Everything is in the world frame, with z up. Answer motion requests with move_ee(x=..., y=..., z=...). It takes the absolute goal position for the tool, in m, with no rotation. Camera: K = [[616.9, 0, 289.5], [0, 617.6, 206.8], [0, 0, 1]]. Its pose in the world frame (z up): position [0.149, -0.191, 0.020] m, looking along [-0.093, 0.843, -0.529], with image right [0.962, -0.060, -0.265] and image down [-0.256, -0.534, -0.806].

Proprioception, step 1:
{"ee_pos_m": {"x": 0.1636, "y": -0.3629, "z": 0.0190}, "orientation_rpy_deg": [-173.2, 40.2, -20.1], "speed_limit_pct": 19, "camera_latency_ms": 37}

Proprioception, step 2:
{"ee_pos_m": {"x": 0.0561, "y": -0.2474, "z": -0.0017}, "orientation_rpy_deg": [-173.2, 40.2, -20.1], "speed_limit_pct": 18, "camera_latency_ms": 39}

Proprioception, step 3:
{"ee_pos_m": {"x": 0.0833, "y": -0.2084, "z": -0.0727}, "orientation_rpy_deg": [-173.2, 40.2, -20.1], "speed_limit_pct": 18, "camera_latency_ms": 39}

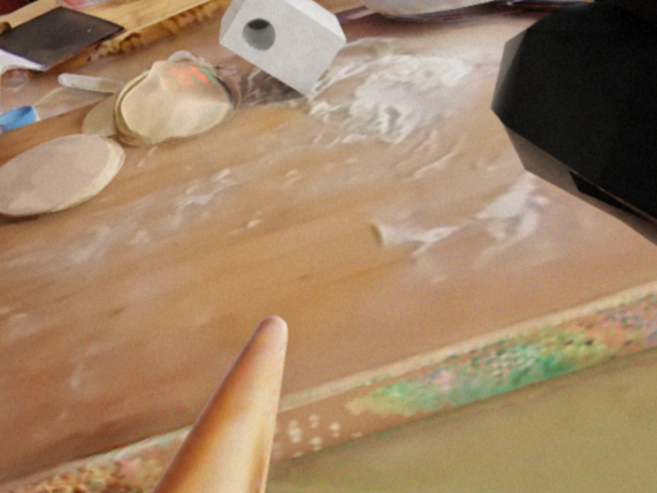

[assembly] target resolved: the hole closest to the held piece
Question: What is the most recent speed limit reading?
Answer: 18%

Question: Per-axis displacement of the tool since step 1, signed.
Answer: {"x": -0.0803, "y": 0.1545, "z": -0.0917}

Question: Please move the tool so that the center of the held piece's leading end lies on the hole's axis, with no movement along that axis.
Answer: move_ee(x=0.0832, y=-0.2084, z=-0.0724)
